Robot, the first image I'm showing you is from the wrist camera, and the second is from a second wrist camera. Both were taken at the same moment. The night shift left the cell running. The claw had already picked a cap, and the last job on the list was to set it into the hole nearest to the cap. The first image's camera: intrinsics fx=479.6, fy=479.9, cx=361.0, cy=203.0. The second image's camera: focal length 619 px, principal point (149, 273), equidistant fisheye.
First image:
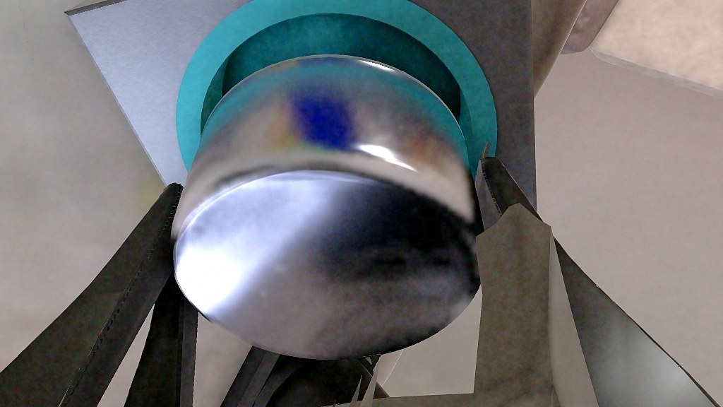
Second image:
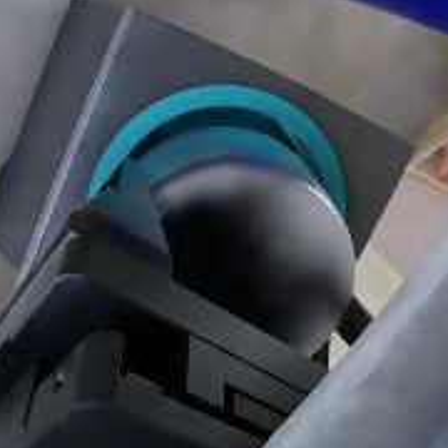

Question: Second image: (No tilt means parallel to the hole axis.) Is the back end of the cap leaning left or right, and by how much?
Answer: Left, 2°
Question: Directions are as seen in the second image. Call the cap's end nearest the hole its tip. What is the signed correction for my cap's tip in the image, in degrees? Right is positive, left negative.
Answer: -2°
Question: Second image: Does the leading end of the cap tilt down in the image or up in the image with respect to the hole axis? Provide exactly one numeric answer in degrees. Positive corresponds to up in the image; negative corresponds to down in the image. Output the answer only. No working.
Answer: +6
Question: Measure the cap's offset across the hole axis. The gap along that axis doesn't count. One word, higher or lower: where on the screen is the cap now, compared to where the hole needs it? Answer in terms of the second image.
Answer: lower
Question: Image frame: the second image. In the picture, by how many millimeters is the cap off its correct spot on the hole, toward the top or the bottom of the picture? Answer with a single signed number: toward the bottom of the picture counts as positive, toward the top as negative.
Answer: +3.0 mm
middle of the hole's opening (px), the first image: (336, 152)
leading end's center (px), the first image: (334, 175)
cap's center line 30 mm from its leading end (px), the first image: (330, 259)
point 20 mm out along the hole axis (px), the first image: (331, 195)
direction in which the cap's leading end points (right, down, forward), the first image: [-0.01, -0.68, 0.74]
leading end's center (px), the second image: (215, 234)
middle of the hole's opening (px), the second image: (221, 219)
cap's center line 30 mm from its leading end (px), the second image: (233, 281)
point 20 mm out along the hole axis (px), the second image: (235, 241)
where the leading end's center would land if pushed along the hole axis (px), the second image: (212, 229)
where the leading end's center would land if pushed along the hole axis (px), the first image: (336, 165)
